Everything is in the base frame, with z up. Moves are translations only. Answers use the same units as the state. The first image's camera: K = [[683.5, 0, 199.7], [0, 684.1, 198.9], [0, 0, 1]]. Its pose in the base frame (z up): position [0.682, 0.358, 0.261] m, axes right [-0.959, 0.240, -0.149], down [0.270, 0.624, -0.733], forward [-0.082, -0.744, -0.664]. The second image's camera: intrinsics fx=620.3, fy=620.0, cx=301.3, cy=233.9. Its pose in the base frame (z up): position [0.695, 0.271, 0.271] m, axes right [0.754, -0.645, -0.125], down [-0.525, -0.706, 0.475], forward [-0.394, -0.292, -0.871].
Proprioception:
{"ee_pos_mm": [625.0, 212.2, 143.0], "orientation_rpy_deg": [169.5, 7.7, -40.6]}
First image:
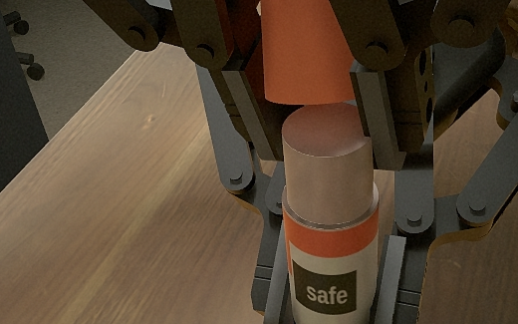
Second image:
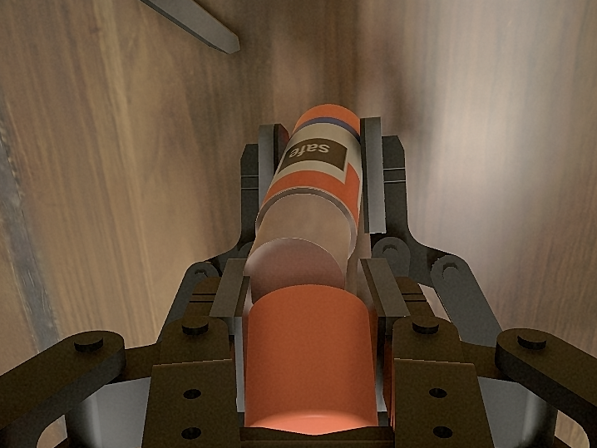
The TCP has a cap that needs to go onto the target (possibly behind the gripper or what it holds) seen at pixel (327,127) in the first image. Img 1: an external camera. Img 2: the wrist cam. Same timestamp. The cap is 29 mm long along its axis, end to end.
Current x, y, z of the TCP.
[625.0, 212.2, 143.0]
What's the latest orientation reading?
[169.5, 7.7, -40.6]
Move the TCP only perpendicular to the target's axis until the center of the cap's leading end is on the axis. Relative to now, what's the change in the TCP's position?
[-0.1, 6.6, 0.0]
